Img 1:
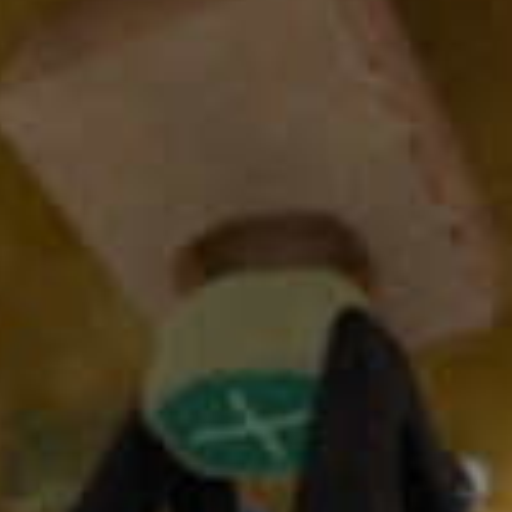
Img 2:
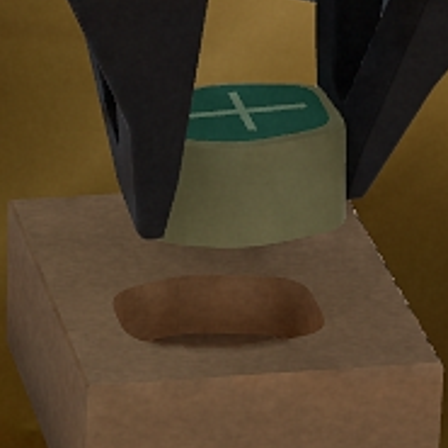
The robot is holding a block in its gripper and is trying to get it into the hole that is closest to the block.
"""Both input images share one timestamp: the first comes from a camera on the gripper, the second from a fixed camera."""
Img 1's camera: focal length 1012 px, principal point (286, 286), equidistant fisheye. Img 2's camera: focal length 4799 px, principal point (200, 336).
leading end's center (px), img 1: (274, 336)
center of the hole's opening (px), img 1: (271, 278)
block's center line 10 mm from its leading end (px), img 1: (262, 390)
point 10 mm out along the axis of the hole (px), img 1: (263, 324)
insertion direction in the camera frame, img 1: [0.11, -0.69, 0.72]
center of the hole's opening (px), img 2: (217, 310)
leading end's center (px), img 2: (239, 212)
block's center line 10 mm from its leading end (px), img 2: (239, 150)
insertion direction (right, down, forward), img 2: [-0.03, 0.90, 0.44]
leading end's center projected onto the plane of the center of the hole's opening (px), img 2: (236, 303)
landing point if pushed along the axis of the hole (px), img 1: (285, 264)
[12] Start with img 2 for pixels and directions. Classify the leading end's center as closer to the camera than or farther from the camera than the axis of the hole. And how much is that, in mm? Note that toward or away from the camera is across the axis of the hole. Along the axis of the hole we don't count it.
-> 2.6 mm farther
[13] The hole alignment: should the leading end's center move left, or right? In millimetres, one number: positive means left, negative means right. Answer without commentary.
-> 2.8
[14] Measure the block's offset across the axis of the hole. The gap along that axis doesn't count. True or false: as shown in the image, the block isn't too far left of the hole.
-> True
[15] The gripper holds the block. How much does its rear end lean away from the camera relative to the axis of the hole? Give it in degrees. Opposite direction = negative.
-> 0
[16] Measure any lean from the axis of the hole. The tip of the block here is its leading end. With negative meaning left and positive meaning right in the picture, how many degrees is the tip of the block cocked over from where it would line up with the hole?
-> 2°
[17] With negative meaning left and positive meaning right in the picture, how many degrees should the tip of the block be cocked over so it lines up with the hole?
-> -2°
